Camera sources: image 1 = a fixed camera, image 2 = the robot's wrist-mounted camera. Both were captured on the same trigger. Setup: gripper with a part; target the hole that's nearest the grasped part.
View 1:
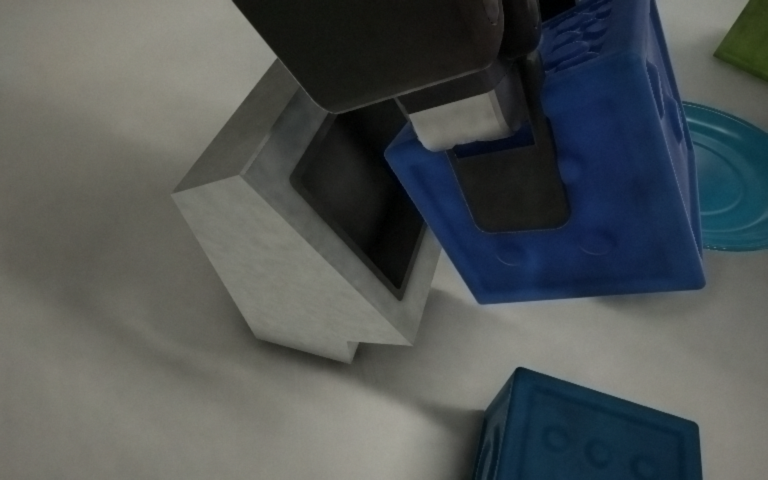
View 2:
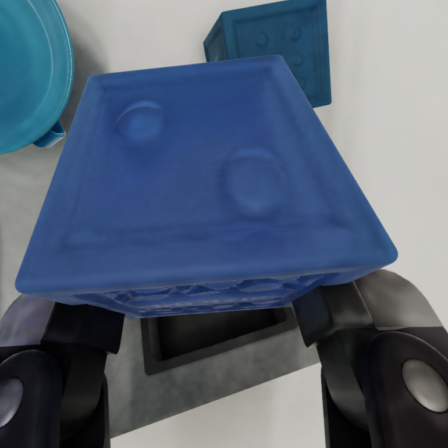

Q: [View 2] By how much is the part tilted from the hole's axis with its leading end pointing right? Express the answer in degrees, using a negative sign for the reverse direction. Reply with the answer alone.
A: 0
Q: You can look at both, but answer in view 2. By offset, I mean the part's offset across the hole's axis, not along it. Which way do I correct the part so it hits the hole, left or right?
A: left
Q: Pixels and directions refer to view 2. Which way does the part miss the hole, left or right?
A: right
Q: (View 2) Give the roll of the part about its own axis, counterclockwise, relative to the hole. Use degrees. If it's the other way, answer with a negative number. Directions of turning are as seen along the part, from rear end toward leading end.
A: -11
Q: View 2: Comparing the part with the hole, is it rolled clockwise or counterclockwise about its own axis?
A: clockwise
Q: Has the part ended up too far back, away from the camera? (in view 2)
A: Yes
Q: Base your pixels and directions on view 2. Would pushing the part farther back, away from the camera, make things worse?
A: Yes
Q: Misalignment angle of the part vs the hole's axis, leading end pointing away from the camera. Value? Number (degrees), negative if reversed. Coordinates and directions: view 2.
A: 6
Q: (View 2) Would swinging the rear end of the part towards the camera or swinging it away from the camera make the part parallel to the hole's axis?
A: away
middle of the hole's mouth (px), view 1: [383, 179]
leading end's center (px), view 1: [463, 180]
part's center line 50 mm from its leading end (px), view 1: [657, 127]
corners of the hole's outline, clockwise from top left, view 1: [366, 63], [438, 179], [400, 292], [298, 181]
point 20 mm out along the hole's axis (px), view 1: [435, 169]
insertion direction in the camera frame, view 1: [-0.80, 0.08, 0.59]
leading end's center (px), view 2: [202, 230]
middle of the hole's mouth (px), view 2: [202, 269]
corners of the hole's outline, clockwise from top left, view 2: [138, 233], [235, 205], [288, 319], [152, 366]
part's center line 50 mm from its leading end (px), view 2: [192, 142]
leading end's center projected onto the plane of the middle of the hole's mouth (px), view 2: [207, 259]
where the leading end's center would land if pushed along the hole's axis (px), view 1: [386, 194]
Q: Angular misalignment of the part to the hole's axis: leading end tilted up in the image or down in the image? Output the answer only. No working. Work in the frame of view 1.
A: down
